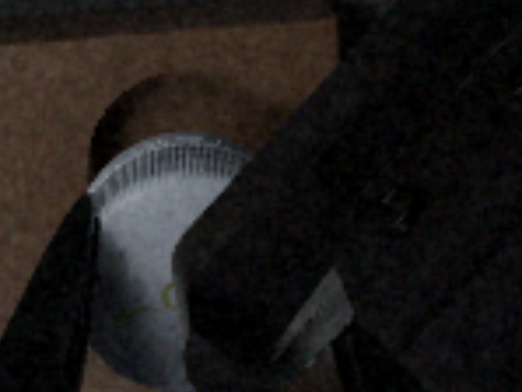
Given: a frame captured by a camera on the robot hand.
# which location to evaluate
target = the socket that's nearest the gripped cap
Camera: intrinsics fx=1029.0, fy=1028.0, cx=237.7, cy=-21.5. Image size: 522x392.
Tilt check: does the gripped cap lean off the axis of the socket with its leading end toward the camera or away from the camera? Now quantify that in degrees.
Toward, 4 degrees
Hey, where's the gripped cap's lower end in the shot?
(187, 235)
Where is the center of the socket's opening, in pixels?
(185, 166)
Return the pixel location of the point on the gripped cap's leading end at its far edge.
(191, 336)
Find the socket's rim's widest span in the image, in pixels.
196 px
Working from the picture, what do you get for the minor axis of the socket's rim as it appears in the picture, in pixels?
188 px
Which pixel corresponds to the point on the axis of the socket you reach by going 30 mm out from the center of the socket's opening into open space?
(188, 231)
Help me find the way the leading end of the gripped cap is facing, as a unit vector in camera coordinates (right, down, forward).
[-0.08, -0.18, 0.98]
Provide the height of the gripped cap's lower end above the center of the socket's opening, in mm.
31 mm
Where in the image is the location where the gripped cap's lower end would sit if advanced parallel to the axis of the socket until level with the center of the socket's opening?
(184, 167)
